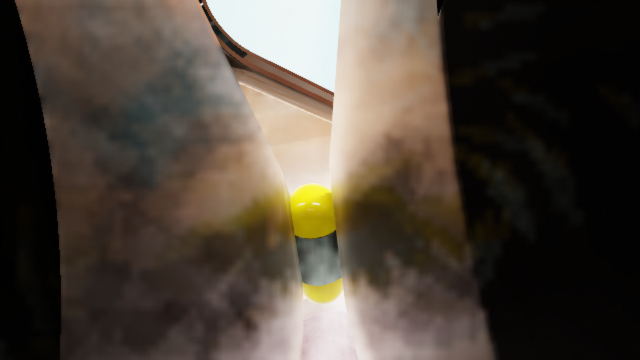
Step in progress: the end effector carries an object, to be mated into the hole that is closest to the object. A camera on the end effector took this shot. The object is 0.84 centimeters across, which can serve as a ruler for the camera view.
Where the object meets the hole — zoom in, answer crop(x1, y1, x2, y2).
crop(200, 100, 460, 360)
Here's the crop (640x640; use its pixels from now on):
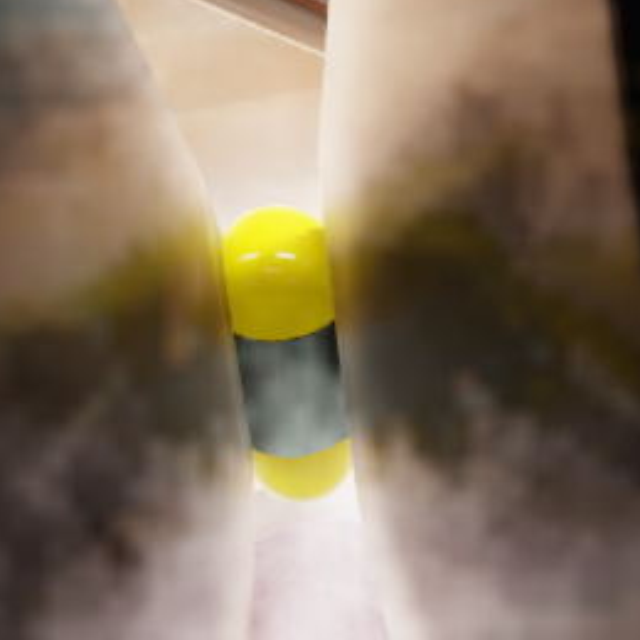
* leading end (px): (306, 487)
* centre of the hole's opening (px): (323, 587)
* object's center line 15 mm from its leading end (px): (282, 307)
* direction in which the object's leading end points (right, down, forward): [0.11, 0.86, 0.49]
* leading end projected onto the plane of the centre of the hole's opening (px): (314, 553)
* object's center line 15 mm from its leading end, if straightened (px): (284, 308)

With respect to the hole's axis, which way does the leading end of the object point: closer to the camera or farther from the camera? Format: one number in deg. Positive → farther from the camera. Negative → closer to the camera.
-1

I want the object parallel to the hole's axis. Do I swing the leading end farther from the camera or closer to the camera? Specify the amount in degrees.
1° farther

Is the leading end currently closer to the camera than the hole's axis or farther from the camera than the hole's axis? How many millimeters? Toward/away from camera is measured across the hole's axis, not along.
3 mm farther

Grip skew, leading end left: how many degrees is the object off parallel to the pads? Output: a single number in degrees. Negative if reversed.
0
